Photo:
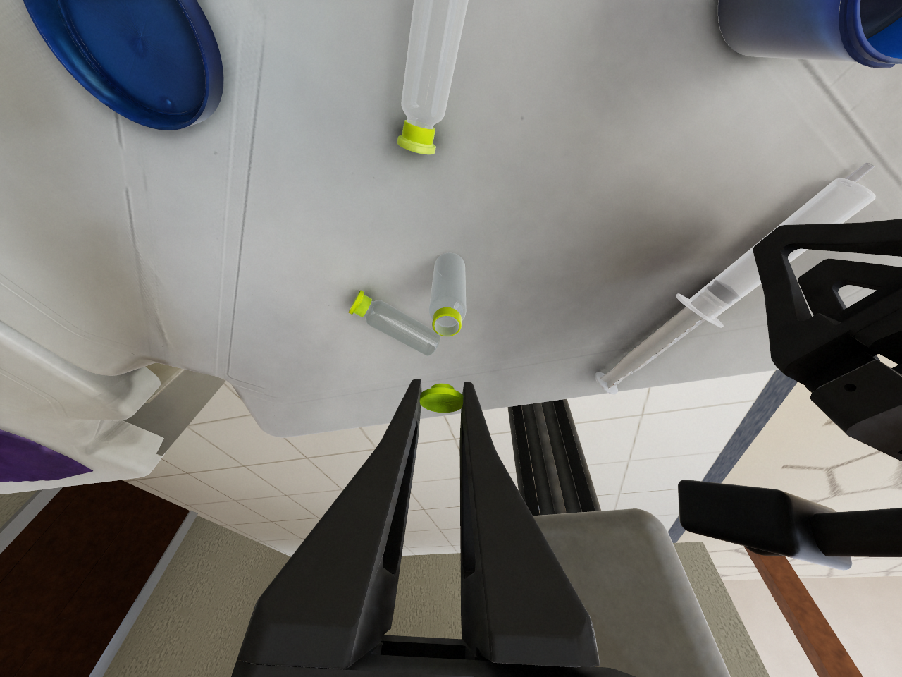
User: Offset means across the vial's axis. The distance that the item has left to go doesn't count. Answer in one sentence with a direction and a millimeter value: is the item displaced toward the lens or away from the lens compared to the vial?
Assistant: It is displaced 3 mm away from the lens.
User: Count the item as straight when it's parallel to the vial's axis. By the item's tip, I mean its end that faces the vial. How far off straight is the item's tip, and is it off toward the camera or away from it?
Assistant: 11°, toward the camera
